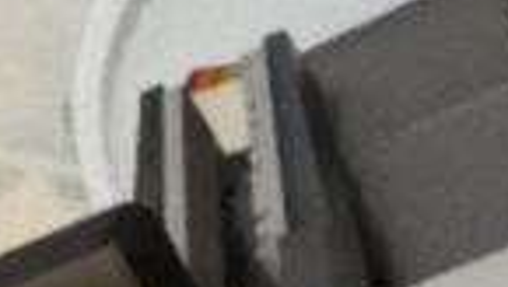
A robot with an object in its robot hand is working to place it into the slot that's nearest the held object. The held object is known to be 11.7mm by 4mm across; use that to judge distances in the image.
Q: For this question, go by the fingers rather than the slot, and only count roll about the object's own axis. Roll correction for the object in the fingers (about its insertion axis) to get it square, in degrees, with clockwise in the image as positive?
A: -23°
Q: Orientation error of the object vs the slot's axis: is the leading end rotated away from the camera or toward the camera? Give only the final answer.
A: Away
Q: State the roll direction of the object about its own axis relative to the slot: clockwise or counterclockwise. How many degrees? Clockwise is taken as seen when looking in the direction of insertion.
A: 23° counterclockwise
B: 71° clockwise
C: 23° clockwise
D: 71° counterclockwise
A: C
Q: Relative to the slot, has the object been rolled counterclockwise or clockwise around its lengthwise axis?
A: Clockwise
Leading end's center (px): (260, 143)
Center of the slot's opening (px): (257, 179)
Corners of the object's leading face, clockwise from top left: (232, 137), (297, 130), (289, 149), (223, 155)
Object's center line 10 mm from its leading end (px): (232, 94)
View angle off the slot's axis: 72°
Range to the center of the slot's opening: 20.6 cm
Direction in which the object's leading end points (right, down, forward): [0.44, 0.73, 0.52]
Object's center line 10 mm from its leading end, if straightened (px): (229, 87)
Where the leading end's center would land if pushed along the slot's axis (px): (272, 165)
